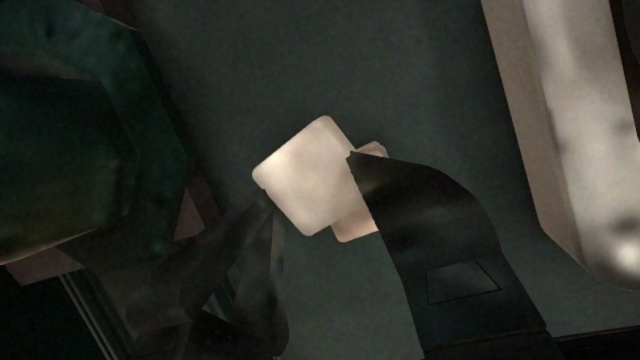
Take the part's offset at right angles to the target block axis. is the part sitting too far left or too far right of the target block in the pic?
too far left

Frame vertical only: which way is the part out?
Toward the top

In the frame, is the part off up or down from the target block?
up

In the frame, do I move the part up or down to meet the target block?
down

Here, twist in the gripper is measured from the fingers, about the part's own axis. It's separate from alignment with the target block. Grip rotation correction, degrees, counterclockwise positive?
-16°

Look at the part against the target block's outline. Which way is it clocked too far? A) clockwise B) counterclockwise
B

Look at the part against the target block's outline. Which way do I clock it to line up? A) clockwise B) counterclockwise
A

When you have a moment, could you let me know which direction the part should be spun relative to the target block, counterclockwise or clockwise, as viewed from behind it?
Clockwise

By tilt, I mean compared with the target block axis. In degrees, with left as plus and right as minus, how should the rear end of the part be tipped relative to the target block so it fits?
+7°

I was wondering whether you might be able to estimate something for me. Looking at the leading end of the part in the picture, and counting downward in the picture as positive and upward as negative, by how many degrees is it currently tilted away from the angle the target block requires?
-3°
